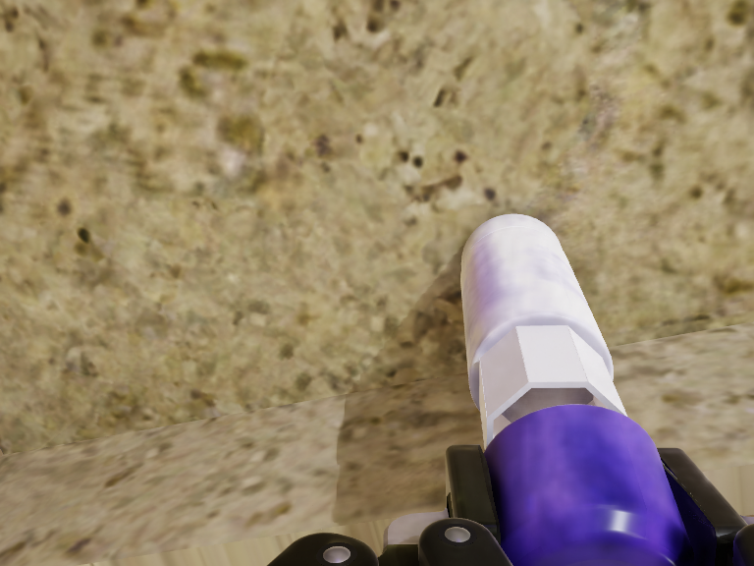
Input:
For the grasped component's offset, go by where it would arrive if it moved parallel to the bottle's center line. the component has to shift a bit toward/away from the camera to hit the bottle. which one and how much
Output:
toward, 2 mm

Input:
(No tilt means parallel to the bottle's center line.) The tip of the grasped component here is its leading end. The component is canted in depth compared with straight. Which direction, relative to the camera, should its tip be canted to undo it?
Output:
Away from the camera

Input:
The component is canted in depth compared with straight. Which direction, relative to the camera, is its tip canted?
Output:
Toward the camera

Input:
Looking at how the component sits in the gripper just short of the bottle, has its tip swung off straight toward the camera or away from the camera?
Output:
Its tip has swung 10° toward the camera.
